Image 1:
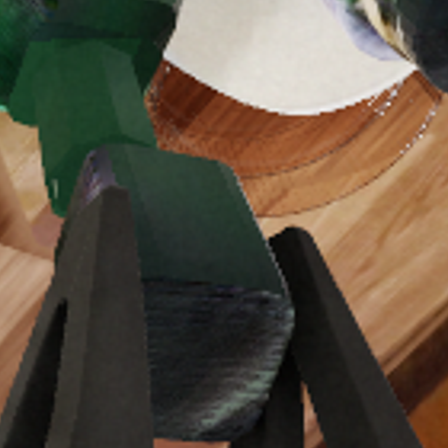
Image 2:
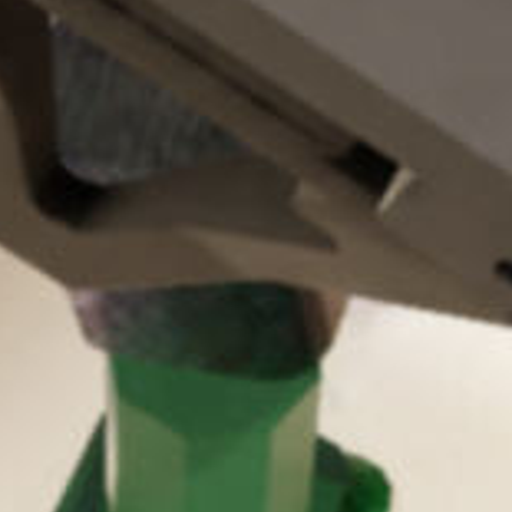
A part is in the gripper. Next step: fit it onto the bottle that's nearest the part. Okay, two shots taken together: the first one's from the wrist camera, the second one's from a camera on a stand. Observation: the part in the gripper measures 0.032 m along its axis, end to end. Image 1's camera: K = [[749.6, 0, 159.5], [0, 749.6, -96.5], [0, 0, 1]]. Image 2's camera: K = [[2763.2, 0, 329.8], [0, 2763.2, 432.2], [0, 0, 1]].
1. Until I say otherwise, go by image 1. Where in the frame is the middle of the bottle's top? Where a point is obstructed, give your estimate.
x=106, y=182

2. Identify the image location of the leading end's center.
x=147, y=221

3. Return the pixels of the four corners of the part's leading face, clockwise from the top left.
x=90, y=136, x=246, y=165, x=199, y=299, x=45, y=279

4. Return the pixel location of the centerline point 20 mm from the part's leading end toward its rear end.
x=170, y=301

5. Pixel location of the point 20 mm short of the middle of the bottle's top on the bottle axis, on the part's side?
x=126, y=272

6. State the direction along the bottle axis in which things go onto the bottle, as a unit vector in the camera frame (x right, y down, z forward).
[-0.23, -0.43, 0.87]

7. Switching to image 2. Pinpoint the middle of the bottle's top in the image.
x=214, y=351

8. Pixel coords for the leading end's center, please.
x=231, y=253

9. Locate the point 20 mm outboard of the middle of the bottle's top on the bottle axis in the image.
x=220, y=231

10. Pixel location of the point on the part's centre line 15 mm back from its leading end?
x=204, y=164

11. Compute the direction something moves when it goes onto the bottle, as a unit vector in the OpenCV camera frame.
[-0.07, 0.59, 0.81]

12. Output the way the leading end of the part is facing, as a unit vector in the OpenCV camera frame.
[0.16, 0.55, 0.82]

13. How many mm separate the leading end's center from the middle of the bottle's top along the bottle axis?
9 mm

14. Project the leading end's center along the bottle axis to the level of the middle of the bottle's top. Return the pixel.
x=228, y=308

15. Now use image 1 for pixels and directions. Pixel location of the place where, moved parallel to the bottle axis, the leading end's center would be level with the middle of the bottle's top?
x=136, y=183

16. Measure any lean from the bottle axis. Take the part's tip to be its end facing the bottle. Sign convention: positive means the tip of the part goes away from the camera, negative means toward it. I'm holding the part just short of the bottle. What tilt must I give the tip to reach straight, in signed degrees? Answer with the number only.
-13

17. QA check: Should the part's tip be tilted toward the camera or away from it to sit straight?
The tip should be tilted 13° toward the camera.

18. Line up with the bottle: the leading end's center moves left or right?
left

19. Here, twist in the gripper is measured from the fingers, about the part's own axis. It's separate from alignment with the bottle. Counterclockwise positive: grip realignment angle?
-5°

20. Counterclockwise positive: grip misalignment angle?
+5°

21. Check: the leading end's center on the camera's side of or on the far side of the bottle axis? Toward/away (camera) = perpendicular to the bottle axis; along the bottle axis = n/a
far side

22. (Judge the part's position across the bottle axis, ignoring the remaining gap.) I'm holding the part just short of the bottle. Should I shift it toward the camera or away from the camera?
I should shift it toward the camera.

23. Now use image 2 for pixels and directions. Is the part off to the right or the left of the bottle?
It's off to the right.
